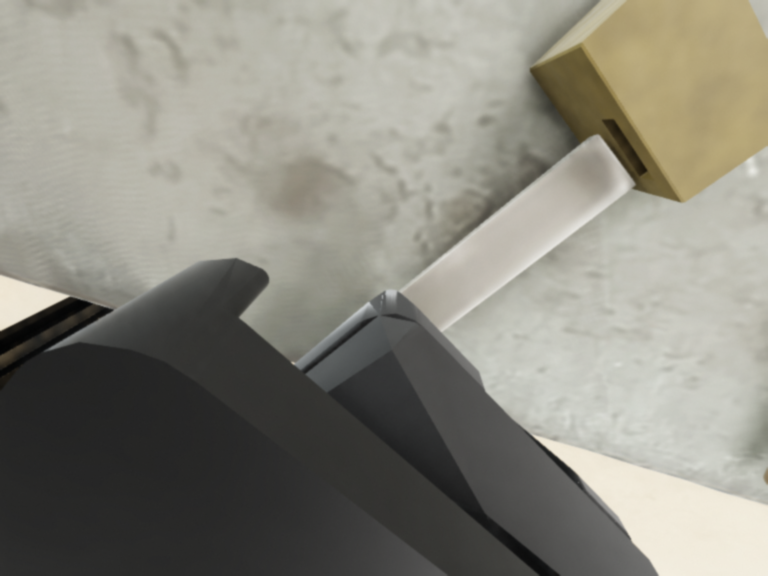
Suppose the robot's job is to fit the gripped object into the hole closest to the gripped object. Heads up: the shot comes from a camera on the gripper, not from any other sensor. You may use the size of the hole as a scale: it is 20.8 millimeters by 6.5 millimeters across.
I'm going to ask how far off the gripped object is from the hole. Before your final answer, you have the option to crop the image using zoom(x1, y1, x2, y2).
zoom(480, 30, 740, 290)
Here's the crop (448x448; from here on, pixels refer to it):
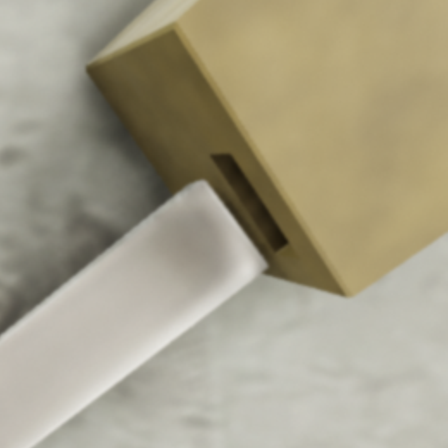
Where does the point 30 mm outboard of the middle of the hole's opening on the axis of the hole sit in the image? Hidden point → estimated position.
[90, 334]
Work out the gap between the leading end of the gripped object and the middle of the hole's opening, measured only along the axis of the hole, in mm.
1.3
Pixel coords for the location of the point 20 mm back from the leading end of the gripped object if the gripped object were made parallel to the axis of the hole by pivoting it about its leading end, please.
[128, 303]
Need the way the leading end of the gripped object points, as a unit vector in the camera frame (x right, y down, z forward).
[0.73, -0.62, -0.28]
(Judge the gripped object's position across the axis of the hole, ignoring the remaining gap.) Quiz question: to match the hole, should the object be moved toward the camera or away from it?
Toward it
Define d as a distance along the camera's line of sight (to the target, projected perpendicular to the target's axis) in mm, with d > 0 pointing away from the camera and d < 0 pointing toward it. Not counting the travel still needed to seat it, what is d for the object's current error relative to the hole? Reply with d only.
8.0
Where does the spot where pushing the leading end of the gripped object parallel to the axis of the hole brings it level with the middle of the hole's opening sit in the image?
[239, 217]
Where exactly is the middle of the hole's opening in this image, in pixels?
[254, 206]
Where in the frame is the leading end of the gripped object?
[231, 222]
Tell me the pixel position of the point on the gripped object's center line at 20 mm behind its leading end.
[129, 303]
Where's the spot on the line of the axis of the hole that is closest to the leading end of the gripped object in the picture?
[247, 212]
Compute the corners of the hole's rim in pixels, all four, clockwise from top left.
[209, 154], [230, 153], [300, 259], [276, 254]
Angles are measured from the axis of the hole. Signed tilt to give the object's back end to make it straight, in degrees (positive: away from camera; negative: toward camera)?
+3°
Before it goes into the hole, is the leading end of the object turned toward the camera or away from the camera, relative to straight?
away
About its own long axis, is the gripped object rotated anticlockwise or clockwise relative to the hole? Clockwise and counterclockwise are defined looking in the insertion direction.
anticlockwise
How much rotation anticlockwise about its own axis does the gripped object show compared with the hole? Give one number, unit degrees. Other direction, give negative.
8
